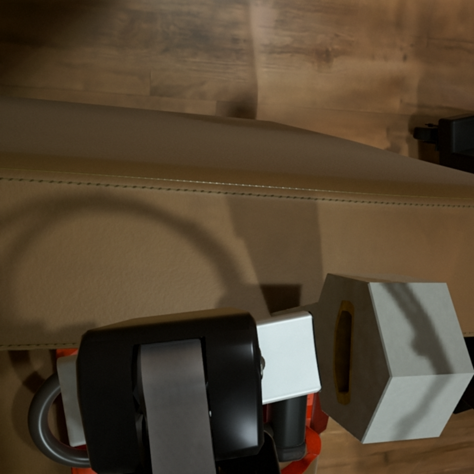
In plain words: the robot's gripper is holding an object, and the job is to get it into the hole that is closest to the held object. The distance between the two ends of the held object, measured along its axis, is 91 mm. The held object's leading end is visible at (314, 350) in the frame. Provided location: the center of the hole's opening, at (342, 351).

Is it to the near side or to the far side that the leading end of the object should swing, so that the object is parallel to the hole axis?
Far side
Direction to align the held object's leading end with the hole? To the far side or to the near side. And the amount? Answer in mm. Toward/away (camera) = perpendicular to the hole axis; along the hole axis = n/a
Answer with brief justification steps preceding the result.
Leading end at (314, 350), hole at (342, 351)
Gap along the axis ≈ 22.4 mm
Pushed straight in, it lands at (368, 348)
Its miss has a component of 25.9 px to the near side
Scale that way ≈ 1.22 px/mm
Offset = 25.9 / 1.22 = 21.2 mm
Answer: Far side, 21.2 mm
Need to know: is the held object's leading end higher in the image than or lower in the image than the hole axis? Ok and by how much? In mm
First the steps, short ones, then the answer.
Leading end at (314, 350), hole at (342, 351)
Gap along the axis ≈ 22.4 mm
Pushed straight in, it lands at (368, 348)
Its miss has a component of 2.6 px toward the top of the picture
Scale that way ≈ 2.55 px/mm
Offset = 2.6 / 2.55 = 1.0 mm
Answer: Higher, 1.0 mm
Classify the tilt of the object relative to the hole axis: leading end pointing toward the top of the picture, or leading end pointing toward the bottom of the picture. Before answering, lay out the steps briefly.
Leading end at (314, 350)
50 mm back along its center line: (181, 378)
If it were straight, that would be at (181, 354)
The difference has a component of 23.4 px toward the bottom of the picture
At about 2.95 px/mm, that's 23.4 / 2.95 = 7.9 mm
Its back end leans asin(7.9 / 50) = 9° that way, so its leading end points toward the top of the picture
Answer: Up
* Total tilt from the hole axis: 12°
